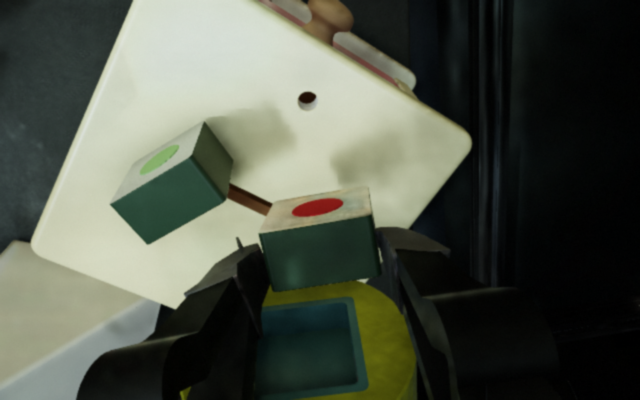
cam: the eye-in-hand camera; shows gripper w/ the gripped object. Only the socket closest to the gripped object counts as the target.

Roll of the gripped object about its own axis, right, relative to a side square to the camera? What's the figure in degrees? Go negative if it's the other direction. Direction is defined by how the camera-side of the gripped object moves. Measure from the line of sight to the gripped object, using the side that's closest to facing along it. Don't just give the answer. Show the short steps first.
Across its leading end, its midline runs from [279, 270] to [379, 255]
Square to the camera, that would run from [278, 273] to [378, 252]
So it's rolled about 7° left
Answer: -7

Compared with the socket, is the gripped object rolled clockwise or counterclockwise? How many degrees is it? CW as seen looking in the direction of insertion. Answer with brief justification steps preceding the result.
Across its leading end, its midline runs from [279, 270] to [379, 255]
Matched to the socket, that would run from [278, 272] to [379, 253]
So it's rolled about 5° clockwise
Answer: clockwise, 5 deg

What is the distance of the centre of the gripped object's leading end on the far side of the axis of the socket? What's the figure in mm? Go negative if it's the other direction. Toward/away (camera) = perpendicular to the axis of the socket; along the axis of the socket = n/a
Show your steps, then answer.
Leading end at [328, 263], socket at [296, 345]
Gap along the axis ≈ 20.8 mm
Pushed straight in, it lands at [334, 307]
Its miss has a component of 31.9 px to the far side
Scale that way ≈ 1.92 px/mm
Offset = 31.9 / 1.92 = 16.6 mm
Answer: 16.6

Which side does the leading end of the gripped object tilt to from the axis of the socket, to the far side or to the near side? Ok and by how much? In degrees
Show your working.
Leading end at [328, 263]
20 mm back along its center line: [318, 210]
If it were straight, that would be at [323, 215]
The difference has a component of 7.1 px to the far side
At about 1.49 px/mm, that's 7.1 / 1.49 = 4.8 mm
Its back end leans asin(4.8 / 20) = 14° that way, so its leading end points to the near side
Answer: near side, 14 deg
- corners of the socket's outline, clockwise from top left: [244, 314], [346, 301], [359, 383], [236, 398]
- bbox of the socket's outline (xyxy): [236, 301, 359, 398]
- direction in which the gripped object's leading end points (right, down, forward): [0.19, 0.94, 0.27]
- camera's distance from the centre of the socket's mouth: 18.6 cm
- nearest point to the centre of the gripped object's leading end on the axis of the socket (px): [288, 299]
